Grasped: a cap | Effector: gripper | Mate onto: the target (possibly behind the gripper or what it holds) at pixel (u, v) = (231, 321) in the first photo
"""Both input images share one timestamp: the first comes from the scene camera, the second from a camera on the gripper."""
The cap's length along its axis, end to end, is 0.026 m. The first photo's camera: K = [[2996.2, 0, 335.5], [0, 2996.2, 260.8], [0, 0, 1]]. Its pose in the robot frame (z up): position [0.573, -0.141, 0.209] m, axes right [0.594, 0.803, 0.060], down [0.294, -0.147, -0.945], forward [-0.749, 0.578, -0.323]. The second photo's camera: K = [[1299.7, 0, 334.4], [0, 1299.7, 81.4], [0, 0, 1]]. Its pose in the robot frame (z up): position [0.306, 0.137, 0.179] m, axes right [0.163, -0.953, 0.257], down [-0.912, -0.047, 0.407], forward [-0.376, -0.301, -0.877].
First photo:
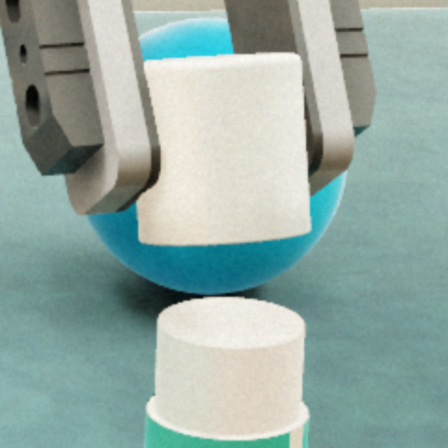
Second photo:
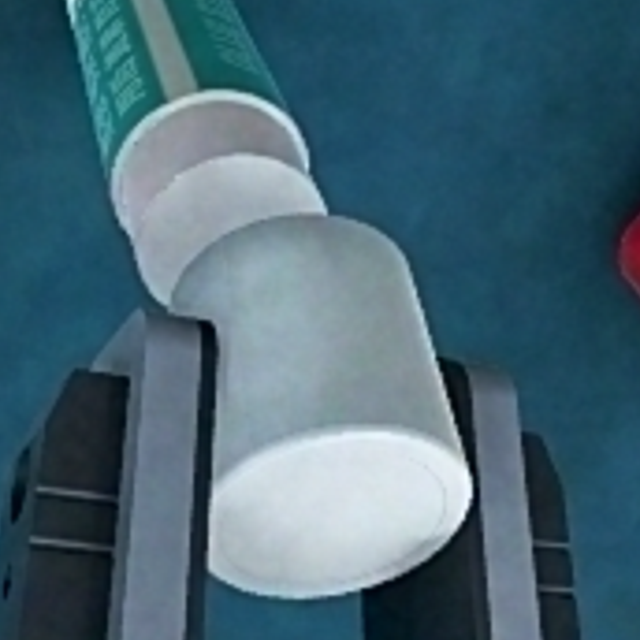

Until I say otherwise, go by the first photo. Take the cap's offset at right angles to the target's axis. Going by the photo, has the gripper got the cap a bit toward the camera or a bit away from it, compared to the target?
A bit toward the camera, 3.0 mm.
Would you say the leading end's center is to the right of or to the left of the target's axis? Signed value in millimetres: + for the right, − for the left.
-1.6
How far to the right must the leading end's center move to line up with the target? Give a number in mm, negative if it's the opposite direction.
1.6
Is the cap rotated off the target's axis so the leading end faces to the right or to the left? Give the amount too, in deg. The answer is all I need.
Right, 6 degrees
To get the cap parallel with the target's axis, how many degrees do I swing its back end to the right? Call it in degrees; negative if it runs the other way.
6
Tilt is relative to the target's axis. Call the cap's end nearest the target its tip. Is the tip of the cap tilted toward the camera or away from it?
toward
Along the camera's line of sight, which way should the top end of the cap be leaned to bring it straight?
Toward the camera
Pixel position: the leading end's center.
(225, 236)
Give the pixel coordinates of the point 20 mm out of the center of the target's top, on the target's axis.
(238, 193)
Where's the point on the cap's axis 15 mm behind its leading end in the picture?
(219, 133)
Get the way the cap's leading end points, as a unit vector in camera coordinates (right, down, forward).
[0.06, 0.99, 0.10]
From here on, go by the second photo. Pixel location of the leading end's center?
(291, 300)
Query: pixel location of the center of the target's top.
(234, 242)
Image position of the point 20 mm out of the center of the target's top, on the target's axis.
(272, 346)
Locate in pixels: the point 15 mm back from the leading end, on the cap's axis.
(314, 420)
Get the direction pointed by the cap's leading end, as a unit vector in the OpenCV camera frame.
[-0.17, -0.62, 0.77]
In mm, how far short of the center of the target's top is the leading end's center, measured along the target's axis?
14.3 mm
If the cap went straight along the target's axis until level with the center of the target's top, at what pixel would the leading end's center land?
(262, 230)
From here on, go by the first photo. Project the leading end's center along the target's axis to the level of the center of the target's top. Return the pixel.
(220, 327)
